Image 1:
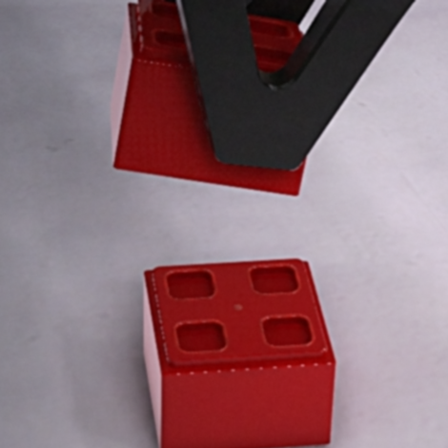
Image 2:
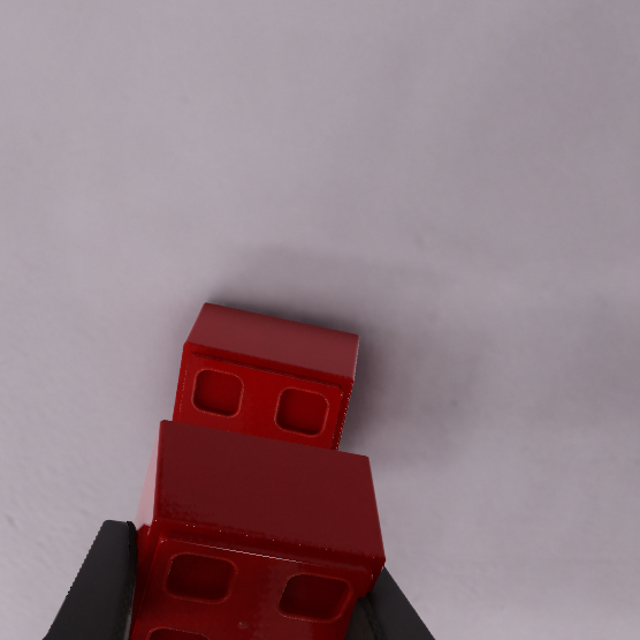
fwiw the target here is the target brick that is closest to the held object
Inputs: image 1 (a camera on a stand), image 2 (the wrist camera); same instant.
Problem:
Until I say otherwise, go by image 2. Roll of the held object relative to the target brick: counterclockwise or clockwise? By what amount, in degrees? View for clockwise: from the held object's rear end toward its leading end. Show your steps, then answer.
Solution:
Across its leading end, its midline runs from (141, 493) to (340, 528)
Matched to the target brick, that would run from (140, 499) to (342, 522)
So it's rolled about 5° clockwise
So: 5° clockwise
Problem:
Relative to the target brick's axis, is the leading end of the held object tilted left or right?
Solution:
Left
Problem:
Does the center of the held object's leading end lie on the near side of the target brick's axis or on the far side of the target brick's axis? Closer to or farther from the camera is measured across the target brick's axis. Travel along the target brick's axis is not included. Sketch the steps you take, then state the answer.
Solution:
Image 2: leading end at (241, 511), target brick at (252, 439)
Image 1: leading end at (201, 149), target brick at (238, 307)
Let g be the gap along the axis, d the offset away from image 2's camera, and s the offset to the right in image 2
s ≈ 1.5 mm
In image 2 it looks 10.9 mm out along the axis: 0.52 g + 0.86 d - 0.01 s = 10.9
In image 1 it looks 26.6 mm out along the axis: 0.8 g + 0.05 d + 0.6 s = 26.6
Solving: g = 32.6 mm, d = -7.0 mm
So: Near side
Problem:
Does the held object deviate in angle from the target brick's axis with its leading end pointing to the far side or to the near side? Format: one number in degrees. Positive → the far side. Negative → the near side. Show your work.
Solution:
If it were straight, the held object would be seen about 35° from end-on
It's seen about 46° from end-on
Its rear end leans 46 - 35 = 11° to the far side, so its leading end points to the near side
So: -11
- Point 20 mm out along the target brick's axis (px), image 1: (241, 215)
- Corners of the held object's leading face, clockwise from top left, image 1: (109, 105), (282, 132), (299, 197), (112, 169)
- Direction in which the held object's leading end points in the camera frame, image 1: [-0.21, 0.90, 0.39]
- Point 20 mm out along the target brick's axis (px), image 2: (234, 499)
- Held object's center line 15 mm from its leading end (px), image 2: (242, 589)
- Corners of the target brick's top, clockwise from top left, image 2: (187, 353), (345, 388), (315, 521), (166, 485)
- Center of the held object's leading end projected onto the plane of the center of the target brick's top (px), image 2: (269, 409)
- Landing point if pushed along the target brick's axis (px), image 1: (198, 302)
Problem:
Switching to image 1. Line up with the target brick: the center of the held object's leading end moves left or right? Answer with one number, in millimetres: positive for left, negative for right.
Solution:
-7.1
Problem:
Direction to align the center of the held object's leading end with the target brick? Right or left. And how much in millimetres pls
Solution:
7.1 mm right
